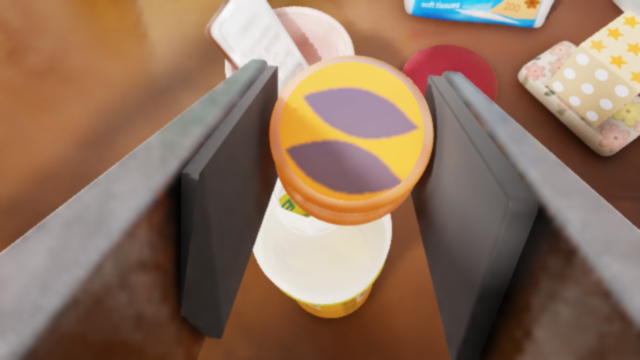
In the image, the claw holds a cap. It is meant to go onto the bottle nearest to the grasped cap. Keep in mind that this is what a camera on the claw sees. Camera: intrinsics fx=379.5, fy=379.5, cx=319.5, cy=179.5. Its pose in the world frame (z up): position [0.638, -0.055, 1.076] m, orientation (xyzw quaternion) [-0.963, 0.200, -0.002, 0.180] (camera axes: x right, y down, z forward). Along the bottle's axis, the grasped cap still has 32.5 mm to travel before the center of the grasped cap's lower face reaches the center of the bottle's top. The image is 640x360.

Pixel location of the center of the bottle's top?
[307, 179]

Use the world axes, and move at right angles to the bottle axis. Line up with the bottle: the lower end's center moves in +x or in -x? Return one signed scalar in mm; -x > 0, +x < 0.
+9.5

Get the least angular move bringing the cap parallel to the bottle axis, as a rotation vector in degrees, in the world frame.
[-10, 2, 0]

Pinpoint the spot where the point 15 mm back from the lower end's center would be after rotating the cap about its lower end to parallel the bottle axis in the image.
[347, 124]

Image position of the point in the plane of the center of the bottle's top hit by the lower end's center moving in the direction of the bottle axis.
[347, 196]

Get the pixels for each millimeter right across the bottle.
3.1

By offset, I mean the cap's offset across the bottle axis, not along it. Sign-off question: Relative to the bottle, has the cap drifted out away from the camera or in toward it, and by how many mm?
In toward the camera, 7.6 mm

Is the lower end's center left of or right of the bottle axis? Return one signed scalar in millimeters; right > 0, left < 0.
+11.8

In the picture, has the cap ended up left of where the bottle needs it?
No

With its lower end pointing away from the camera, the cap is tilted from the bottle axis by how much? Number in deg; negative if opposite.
+11

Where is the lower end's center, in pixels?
[347, 154]

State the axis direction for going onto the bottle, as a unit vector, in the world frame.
[0.00, 0.00, -1.00]
